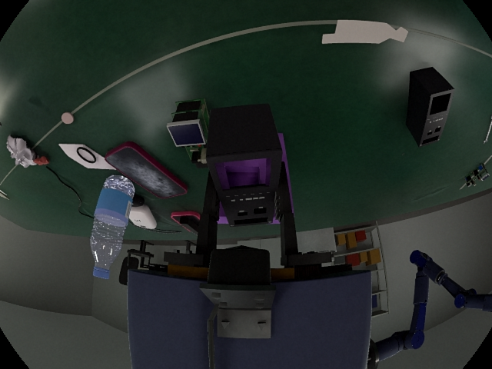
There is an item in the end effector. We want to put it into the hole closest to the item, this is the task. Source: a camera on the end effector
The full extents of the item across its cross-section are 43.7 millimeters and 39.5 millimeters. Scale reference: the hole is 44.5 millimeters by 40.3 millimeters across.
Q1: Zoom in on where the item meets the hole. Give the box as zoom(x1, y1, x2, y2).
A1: zoom(110, 80, 340, 310)
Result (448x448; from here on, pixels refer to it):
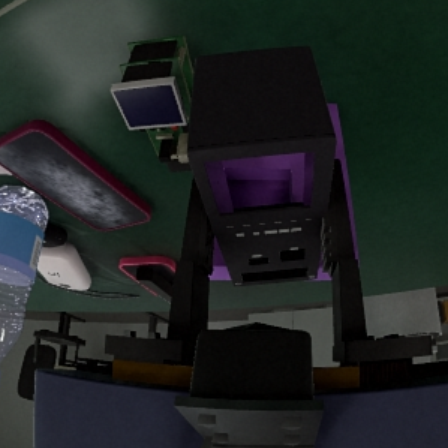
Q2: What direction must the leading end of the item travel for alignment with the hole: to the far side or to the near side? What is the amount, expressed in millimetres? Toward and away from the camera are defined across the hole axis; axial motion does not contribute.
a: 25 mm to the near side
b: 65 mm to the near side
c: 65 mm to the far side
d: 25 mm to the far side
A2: d
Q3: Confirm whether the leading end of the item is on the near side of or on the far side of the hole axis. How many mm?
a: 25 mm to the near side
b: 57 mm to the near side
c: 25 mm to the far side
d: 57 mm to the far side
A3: a
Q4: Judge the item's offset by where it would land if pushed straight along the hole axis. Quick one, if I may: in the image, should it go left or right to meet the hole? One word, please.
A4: left
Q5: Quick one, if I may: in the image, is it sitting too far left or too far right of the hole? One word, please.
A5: right
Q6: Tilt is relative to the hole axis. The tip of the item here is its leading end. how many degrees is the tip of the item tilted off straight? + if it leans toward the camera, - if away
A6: +3°
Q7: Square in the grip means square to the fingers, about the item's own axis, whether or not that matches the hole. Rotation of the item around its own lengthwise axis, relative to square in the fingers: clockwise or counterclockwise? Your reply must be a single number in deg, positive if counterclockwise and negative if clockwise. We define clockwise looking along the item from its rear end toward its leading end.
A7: +5
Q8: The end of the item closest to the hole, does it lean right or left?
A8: It leans right.
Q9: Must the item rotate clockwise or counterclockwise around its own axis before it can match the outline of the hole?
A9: clockwise
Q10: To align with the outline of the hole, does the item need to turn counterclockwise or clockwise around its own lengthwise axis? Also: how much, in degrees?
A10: clockwise, 4 degrees
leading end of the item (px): (271, 243)
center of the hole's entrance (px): (255, 202)
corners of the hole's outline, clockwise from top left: (220, 167), (291, 168), (294, 240), (215, 239)
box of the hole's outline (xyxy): [215, 167, 294, 240]
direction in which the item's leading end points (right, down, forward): [0.06, 0.55, 0.83]
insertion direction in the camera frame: [-0.04, 0.49, 0.87]
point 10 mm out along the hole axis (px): (255, 192)
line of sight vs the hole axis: 30 degrees
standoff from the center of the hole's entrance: 5 mm
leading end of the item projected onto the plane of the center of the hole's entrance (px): (271, 246)
